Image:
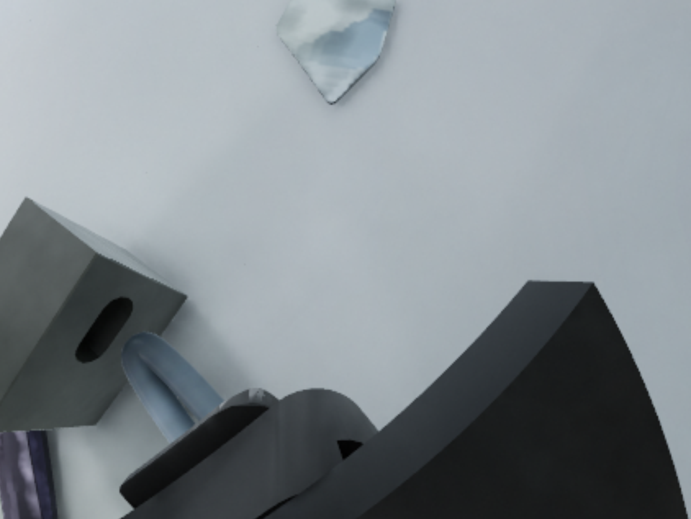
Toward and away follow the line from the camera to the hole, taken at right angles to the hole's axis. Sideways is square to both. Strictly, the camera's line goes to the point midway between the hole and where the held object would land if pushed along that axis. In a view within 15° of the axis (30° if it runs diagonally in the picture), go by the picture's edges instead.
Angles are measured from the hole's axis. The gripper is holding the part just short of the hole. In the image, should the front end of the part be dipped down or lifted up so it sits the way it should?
down

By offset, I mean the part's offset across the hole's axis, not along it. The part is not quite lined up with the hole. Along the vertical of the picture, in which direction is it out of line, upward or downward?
Upward

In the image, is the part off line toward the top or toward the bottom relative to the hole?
Toward the top

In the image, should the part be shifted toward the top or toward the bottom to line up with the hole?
Toward the bottom

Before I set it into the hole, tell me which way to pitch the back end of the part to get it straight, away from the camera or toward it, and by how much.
Toward the camera by 9°
